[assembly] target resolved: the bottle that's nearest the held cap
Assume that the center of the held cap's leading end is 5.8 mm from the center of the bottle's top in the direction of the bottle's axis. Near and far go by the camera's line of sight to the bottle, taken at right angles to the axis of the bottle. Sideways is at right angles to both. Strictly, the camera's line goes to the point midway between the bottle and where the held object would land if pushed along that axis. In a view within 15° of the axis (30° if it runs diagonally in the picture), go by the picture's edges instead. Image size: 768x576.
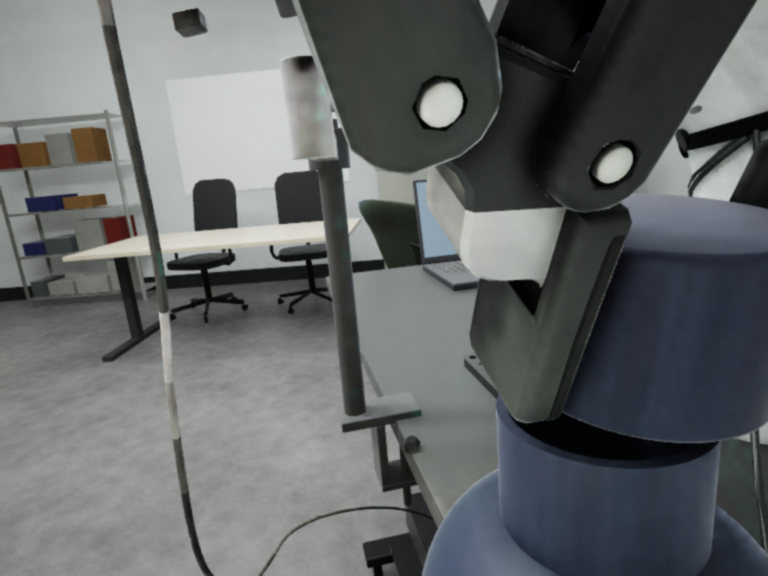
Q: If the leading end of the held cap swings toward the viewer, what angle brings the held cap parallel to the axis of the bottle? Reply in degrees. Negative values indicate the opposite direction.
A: +5
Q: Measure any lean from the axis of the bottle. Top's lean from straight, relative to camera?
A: 5° toward the camera.
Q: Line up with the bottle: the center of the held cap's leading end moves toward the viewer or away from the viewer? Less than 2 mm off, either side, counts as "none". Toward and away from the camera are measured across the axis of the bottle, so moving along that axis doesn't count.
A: toward
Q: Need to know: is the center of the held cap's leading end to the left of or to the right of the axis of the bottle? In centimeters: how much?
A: 0.48 cm right
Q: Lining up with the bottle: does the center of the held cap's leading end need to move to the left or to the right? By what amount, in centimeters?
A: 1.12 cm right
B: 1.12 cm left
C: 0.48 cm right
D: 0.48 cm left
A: D
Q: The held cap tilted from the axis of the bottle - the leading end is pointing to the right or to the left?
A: left
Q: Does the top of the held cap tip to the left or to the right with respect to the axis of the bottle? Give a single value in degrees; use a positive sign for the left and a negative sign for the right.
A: -6
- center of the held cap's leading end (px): (630, 369)
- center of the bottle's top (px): (599, 407)
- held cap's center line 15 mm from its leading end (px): (643, 292)
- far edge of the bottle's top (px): (603, 367)
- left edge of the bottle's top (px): (497, 395)
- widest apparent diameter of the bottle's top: 227 px
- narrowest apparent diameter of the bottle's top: 98 px
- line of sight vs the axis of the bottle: 63°
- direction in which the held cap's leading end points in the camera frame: [0.03, 0.93, 0.36]
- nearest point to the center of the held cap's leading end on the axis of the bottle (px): (600, 377)
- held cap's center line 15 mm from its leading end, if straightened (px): (633, 289)
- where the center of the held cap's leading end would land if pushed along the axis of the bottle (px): (629, 399)
